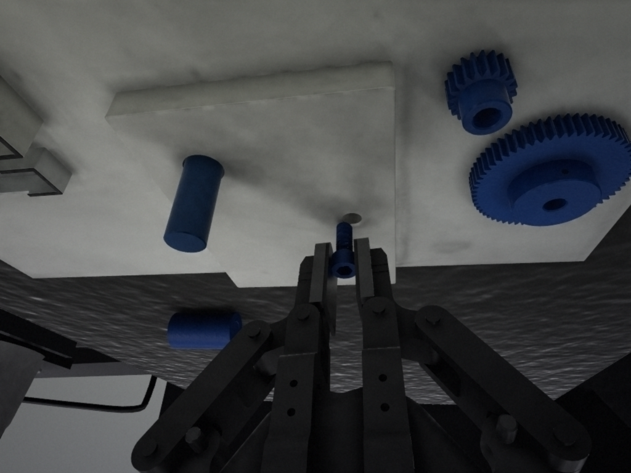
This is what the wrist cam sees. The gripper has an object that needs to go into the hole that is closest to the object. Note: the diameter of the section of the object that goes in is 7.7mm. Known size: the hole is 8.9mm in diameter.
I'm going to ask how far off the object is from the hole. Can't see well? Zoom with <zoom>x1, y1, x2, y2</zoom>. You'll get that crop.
<zoom>300, 200, 410, 310</zoom>
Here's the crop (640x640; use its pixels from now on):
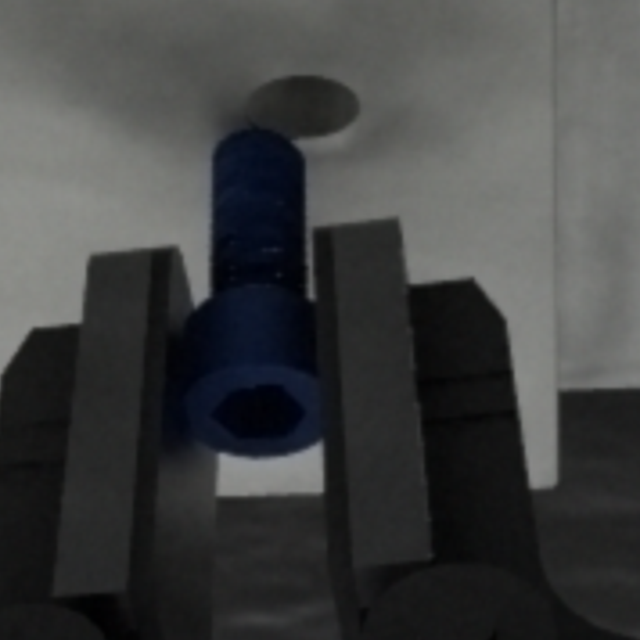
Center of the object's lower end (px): [258, 158]
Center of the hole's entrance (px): [303, 109]
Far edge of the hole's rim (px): [302, 139]
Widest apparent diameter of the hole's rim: 110 px
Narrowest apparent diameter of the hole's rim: 61 px
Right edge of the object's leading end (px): [306, 158]
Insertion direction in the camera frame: [0.05, -0.85, 0.52]
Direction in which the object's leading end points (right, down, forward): [0.04, -0.74, 0.67]
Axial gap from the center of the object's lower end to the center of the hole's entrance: 2 mm
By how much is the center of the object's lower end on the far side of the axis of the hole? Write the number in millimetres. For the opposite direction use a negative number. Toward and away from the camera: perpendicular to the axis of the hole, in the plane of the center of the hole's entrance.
4
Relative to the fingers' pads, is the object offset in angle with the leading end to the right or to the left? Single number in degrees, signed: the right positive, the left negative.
1
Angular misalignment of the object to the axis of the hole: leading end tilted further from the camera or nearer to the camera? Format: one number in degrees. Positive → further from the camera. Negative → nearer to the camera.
11
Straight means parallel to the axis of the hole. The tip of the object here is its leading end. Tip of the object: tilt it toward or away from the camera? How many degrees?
Toward, 11°
